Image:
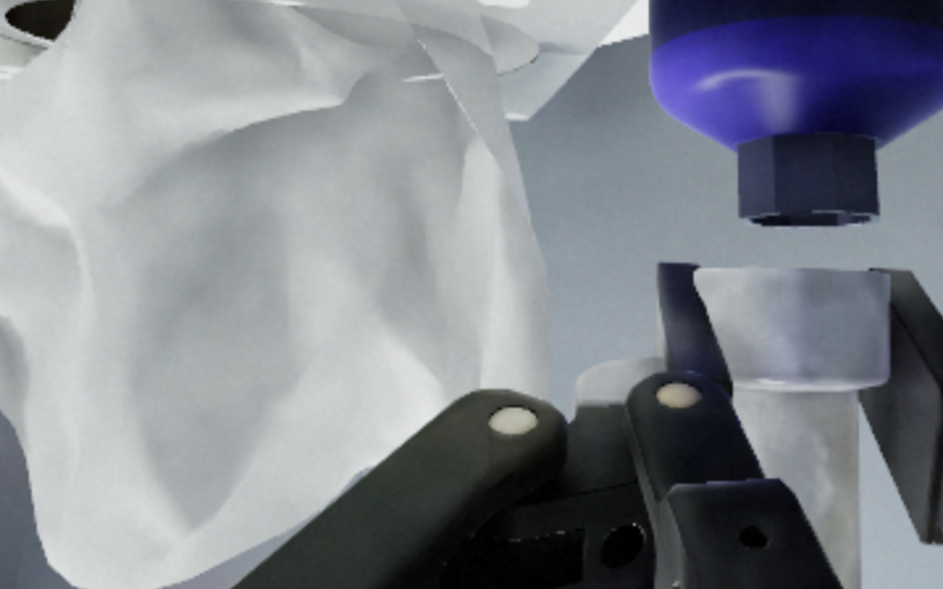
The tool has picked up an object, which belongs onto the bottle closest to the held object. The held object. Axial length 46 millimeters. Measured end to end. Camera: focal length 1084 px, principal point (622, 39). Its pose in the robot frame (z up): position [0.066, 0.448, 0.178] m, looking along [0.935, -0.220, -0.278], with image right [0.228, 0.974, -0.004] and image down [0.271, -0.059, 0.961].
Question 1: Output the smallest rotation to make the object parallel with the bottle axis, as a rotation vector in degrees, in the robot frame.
[-2, -2, 0]

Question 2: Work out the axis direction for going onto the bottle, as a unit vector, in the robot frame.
[0.00, 0.00, -1.00]

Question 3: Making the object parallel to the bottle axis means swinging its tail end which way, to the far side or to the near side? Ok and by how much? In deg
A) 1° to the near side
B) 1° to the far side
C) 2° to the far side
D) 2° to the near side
D

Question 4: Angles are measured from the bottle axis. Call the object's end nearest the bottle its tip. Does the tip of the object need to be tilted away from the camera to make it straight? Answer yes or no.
yes

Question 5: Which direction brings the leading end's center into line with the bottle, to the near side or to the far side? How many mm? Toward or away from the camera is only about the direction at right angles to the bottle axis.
Hard to tell from this view: probably between 2 mm to the near side and 13 mm to the far side. A closer look or another angle would help.

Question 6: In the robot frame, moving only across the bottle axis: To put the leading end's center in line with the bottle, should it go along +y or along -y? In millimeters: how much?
+y, 3 mm

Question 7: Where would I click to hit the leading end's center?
(790, 272)

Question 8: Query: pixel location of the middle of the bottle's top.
(810, 220)

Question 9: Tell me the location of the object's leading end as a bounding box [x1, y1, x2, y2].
[693, 267, 889, 276]

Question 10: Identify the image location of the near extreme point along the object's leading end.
(788, 267)

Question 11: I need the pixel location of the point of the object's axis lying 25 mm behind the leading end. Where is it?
(792, 452)

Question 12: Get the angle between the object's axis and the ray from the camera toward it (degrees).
88°

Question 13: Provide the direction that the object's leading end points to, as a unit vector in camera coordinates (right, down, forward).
[0.02, -0.97, 0.24]

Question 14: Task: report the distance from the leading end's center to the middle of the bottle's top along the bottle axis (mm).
9 mm

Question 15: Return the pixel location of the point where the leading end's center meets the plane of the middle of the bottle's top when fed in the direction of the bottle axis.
(788, 212)

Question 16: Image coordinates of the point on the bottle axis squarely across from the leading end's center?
(812, 276)
